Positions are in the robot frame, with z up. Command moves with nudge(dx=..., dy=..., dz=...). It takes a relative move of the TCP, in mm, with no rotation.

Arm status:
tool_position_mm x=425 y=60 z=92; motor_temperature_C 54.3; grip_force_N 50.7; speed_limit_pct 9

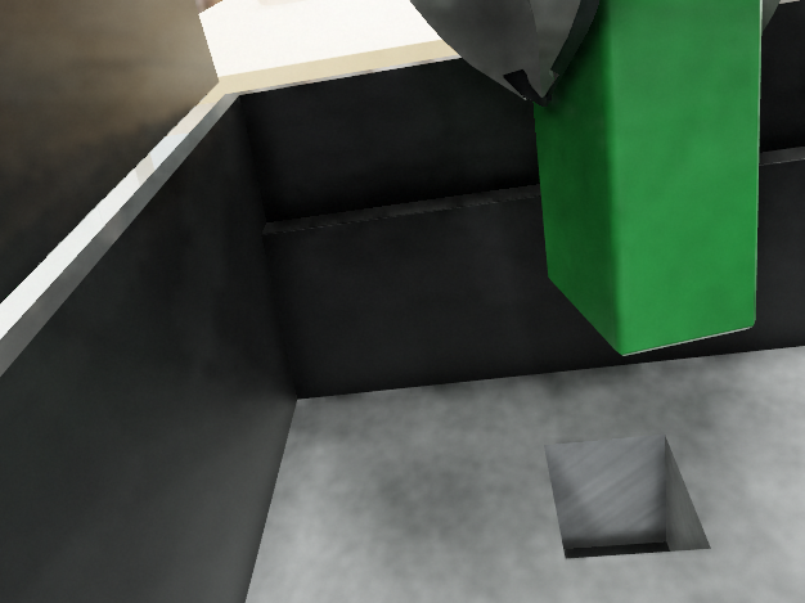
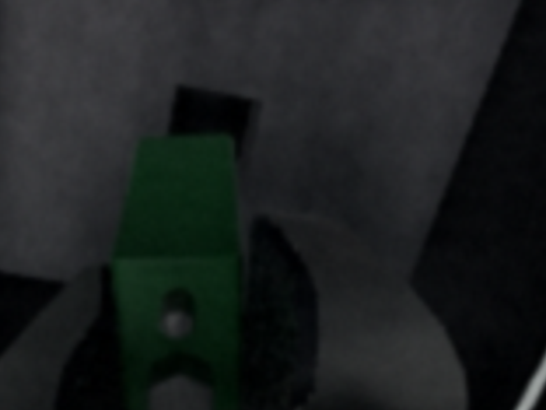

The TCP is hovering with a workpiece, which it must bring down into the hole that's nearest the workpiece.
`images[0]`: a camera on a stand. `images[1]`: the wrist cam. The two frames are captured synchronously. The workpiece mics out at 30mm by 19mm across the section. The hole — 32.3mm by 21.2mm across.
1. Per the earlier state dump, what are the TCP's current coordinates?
x=425 y=60 z=92
